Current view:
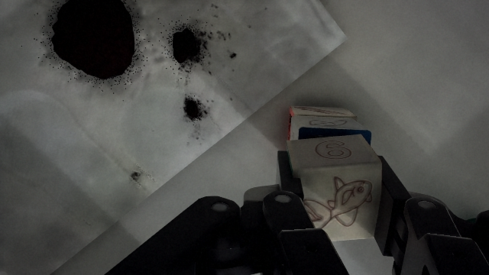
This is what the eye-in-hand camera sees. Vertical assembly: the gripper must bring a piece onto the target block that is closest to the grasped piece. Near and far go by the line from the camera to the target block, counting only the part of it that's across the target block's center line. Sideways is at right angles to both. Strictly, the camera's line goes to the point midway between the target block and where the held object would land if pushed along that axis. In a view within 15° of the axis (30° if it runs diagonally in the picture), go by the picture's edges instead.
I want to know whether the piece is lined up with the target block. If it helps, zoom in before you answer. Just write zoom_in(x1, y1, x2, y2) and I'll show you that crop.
zoom_in(220, 85, 410, 275)
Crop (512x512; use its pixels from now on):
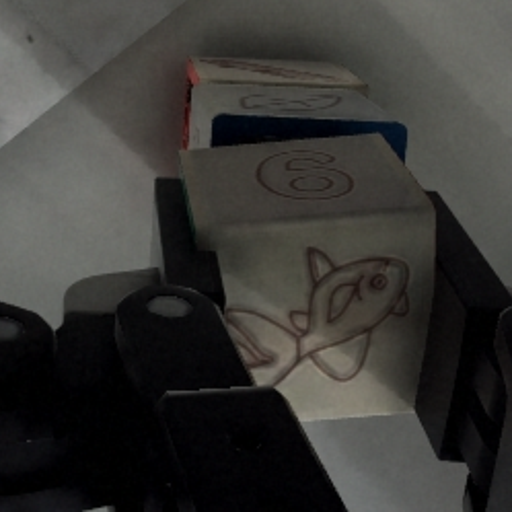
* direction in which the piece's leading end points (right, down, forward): [0.01, -0.33, 0.94]
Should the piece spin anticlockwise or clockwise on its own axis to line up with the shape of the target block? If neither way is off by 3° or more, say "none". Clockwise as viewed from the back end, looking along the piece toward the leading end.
clockwise
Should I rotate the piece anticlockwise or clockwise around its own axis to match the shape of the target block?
clockwise
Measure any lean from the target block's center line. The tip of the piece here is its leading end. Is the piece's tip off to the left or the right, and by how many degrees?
The right, 3°
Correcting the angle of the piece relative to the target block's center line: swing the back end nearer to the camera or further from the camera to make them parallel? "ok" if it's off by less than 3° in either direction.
nearer
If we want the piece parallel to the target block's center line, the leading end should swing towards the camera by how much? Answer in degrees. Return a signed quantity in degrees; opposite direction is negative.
-6
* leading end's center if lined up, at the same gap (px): (305, 214)
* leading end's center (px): (280, 230)
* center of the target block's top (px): (303, 211)
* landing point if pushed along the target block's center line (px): (279, 227)
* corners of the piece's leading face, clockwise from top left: (176, 148), (378, 130), (380, 309), (188, 324)
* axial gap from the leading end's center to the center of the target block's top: 1.8 mm
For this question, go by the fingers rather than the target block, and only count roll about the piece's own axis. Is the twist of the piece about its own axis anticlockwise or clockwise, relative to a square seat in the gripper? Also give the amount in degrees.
8° anticlockwise
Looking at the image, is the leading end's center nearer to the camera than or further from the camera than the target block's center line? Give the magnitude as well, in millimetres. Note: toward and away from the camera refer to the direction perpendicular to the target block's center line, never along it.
0.3 mm further
